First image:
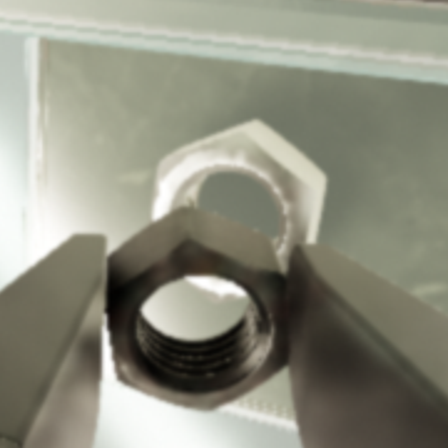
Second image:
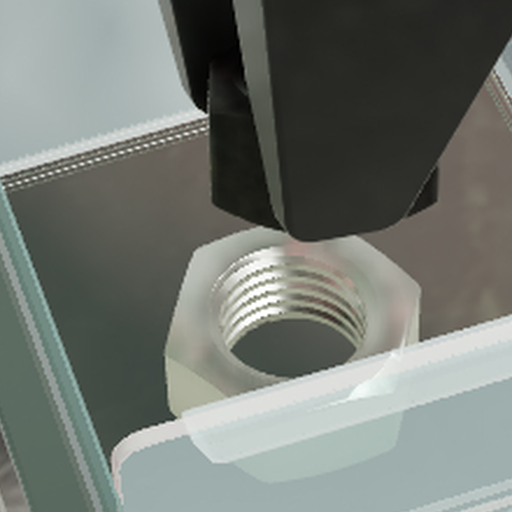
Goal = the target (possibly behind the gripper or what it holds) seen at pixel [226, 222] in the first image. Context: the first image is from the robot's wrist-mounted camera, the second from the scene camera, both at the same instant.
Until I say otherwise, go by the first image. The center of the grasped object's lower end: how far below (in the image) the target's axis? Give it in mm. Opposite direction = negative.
3.5

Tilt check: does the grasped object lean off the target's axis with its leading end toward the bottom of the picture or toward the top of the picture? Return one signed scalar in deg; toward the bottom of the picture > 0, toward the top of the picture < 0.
-9

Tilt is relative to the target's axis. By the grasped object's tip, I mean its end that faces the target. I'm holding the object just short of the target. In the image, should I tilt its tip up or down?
Down

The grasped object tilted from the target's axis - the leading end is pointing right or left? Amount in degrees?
Left, 20°

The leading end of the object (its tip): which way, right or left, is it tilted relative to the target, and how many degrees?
Left, 20°

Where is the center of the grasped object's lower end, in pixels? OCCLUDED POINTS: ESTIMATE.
(192, 286)

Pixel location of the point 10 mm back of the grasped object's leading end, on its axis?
(197, 327)

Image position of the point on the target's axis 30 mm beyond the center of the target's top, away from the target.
(160, 291)

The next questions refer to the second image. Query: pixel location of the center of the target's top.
(292, 311)

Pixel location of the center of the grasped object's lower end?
(324, 182)

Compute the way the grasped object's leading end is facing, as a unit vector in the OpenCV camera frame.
[0.03, 0.87, 0.49]

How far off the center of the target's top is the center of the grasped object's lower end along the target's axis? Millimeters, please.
17.7 mm

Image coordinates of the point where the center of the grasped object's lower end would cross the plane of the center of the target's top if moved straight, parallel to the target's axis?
(324, 297)

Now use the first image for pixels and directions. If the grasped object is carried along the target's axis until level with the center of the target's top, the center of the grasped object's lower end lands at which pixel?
(227, 246)
